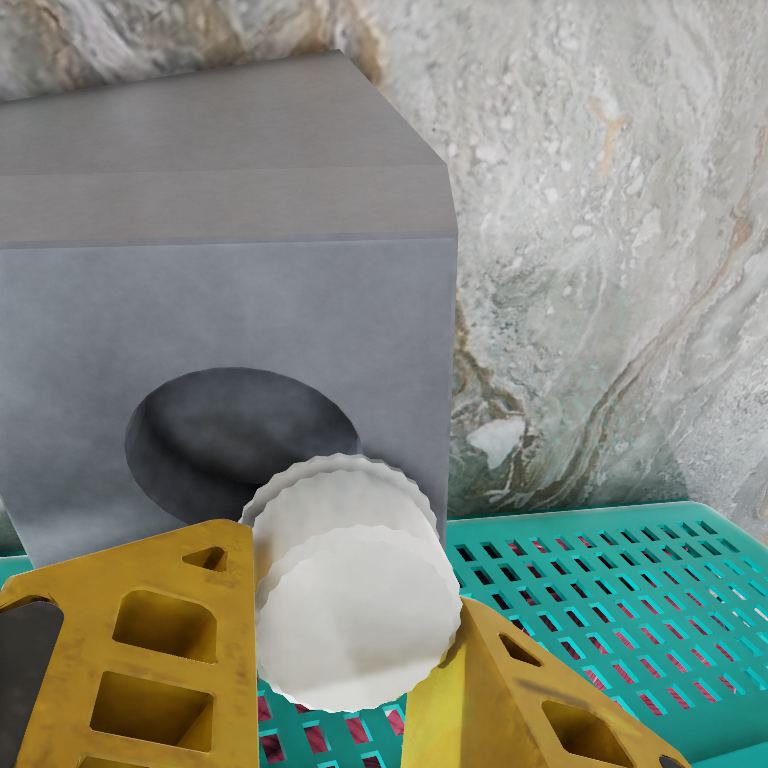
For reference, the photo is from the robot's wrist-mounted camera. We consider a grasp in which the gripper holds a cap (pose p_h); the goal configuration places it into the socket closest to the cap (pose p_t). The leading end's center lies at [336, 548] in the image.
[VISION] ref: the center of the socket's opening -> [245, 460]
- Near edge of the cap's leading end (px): [343, 452]
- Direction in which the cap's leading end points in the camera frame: [-0.19, -0.32, 0.93]
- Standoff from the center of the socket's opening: 6.5 mm
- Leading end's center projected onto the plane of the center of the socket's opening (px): [337, 517]
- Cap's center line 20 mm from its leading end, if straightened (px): [330, 662]

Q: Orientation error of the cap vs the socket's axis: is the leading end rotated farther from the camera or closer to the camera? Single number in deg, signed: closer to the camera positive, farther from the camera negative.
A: -21

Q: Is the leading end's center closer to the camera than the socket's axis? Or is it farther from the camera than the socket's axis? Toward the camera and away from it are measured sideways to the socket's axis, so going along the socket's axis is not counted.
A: Farther

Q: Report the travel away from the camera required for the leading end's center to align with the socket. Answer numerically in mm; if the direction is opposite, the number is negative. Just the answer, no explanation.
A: -10.9

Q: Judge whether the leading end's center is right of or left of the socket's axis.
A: Right

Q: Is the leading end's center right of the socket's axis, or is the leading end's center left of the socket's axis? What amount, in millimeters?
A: Right, 15.5 mm

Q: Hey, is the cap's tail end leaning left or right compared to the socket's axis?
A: Right

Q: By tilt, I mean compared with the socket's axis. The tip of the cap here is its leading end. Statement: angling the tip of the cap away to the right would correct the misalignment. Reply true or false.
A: true
